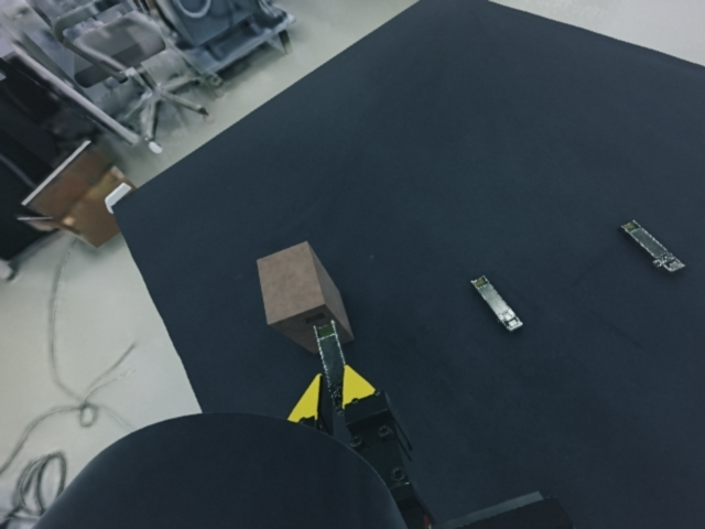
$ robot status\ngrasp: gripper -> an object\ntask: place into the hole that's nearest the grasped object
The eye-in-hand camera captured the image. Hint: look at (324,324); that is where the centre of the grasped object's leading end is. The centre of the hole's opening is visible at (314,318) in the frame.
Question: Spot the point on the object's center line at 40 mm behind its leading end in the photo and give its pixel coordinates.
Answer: (340,382)
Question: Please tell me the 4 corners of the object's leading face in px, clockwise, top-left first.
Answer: (313,325), (332,318), (335,322), (317,329)
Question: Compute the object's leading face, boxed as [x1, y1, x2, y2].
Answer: [313, 318, 335, 329]
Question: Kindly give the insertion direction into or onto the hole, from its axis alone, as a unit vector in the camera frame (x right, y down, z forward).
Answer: [-0.29, -0.82, 0.49]
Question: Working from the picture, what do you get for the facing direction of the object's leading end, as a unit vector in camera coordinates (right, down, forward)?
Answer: [-0.29, -0.80, 0.53]
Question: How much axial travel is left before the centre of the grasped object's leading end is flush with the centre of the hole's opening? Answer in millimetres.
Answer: 12.9 mm
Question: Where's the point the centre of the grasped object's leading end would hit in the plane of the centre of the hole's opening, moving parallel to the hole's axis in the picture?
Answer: (320,307)
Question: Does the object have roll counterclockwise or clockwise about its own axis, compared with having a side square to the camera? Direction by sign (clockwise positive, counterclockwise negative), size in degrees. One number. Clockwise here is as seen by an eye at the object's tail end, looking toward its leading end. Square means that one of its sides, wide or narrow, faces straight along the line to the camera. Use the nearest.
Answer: -10
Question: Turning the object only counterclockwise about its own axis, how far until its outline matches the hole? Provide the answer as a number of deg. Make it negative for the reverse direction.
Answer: 1
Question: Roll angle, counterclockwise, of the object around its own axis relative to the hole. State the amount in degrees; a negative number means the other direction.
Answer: -1
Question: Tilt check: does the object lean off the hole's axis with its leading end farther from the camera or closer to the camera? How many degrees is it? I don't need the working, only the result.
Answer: farther, 3°
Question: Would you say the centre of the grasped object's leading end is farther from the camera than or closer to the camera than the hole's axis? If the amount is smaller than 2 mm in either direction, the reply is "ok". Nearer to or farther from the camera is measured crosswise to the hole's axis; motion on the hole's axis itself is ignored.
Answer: closer
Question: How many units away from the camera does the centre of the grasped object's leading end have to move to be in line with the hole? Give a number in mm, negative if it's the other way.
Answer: 16.4
